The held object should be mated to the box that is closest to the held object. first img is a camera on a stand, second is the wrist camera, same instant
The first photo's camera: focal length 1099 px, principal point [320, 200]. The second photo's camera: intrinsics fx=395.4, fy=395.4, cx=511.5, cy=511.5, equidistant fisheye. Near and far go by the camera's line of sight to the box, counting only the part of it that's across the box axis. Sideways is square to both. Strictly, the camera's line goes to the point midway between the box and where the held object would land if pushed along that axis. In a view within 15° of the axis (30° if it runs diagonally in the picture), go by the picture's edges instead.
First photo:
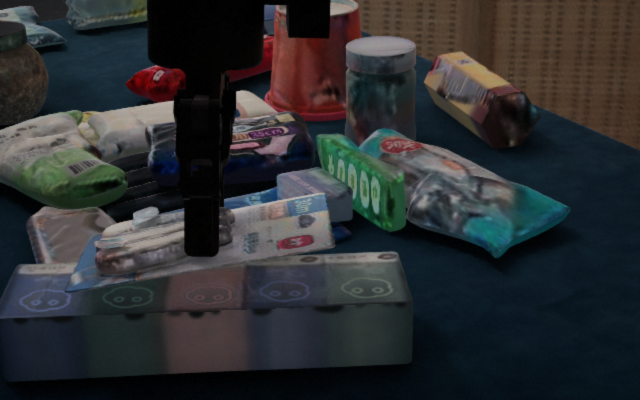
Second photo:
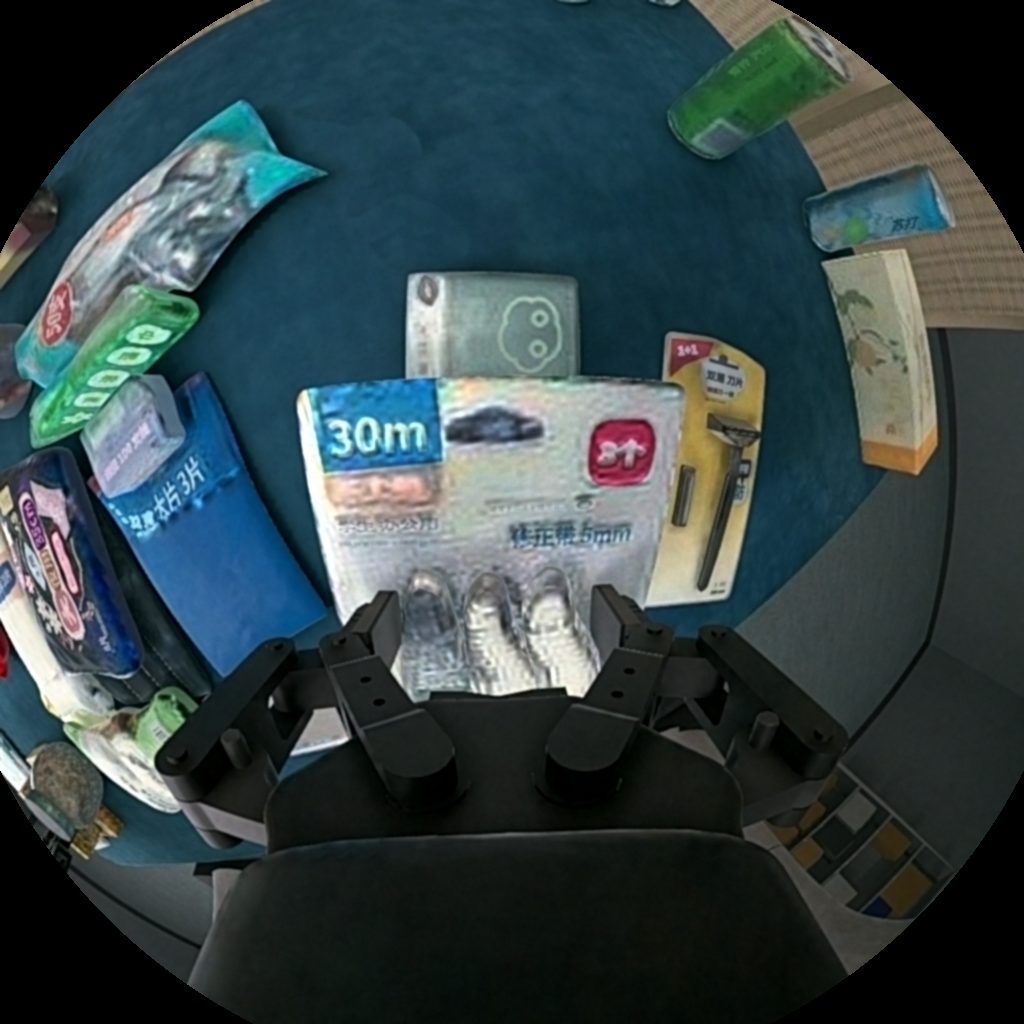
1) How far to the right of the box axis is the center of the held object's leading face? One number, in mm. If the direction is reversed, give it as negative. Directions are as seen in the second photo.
-5.1
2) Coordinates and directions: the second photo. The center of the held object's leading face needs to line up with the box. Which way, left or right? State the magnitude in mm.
Right, 5.1 mm
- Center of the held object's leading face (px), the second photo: [496, 610]
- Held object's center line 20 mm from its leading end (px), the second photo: [498, 644]
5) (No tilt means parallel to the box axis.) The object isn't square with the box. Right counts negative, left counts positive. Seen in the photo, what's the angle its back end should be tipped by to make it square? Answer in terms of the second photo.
-11.6°
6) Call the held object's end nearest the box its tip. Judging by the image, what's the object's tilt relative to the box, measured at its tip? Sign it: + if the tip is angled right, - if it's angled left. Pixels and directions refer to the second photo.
11.6°
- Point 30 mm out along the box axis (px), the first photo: [203, 243]
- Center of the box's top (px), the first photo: [206, 282]
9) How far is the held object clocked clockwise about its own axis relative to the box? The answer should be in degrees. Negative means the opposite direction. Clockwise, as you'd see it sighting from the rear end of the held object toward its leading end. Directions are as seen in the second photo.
-1.2
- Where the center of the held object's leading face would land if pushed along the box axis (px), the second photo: [485, 581]
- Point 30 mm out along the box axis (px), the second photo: [510, 610]
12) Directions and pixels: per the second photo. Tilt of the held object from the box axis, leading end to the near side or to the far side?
Near side
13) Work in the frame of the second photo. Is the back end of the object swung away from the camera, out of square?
Yes
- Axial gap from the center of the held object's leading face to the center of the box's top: 28.3 mm
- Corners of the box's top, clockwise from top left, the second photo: [403, 268], [580, 277], [558, 761], [440, 779]
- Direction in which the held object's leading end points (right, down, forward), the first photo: [0.18, 0.95, 0.27]
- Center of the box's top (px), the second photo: [496, 580]
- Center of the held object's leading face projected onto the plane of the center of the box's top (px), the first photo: [205, 278]
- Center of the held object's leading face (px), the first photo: [203, 242]
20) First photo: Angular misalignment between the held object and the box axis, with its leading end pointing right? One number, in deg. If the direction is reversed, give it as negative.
7.8
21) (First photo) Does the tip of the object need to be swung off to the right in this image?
No.
